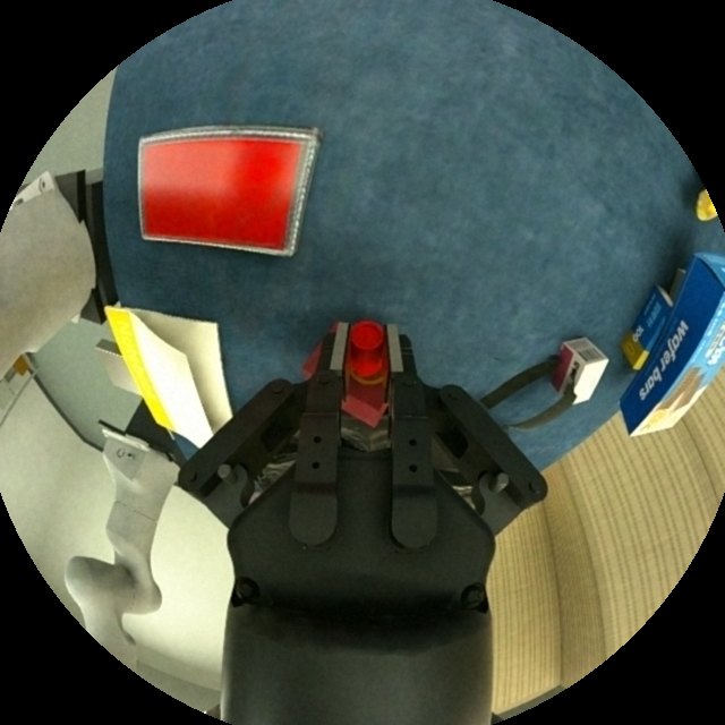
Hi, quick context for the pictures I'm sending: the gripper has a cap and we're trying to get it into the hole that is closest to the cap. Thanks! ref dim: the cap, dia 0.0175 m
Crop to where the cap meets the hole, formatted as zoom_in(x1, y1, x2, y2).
zoom_in(300, 300, 420, 420)
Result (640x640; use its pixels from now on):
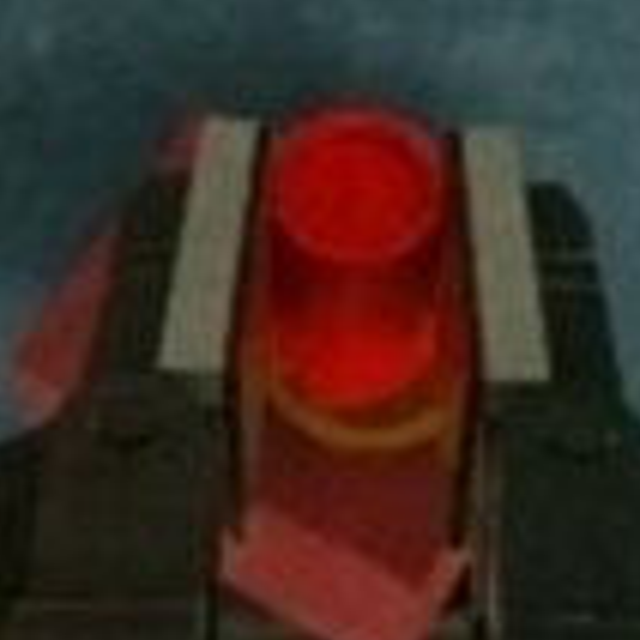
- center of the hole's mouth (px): (370, 342)
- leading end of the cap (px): (350, 337)
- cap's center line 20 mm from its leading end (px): (354, 244)
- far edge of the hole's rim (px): (375, 260)
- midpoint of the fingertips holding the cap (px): (355, 240)
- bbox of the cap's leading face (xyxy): [273, 271, 427, 407]
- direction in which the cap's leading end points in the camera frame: [-0.01, 0.47, 0.88]
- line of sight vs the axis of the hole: 27°
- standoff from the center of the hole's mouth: 0.0066 m
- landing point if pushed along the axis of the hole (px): (349, 363)
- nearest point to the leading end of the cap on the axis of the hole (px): (372, 316)

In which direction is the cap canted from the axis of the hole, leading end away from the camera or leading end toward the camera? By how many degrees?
0°

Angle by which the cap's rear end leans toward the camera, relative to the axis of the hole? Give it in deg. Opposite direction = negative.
0

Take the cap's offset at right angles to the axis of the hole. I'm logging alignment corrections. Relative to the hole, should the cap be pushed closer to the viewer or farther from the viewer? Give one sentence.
It should be pushed farther from the viewer.

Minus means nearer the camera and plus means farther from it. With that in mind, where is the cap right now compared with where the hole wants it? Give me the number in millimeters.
-2.9 mm
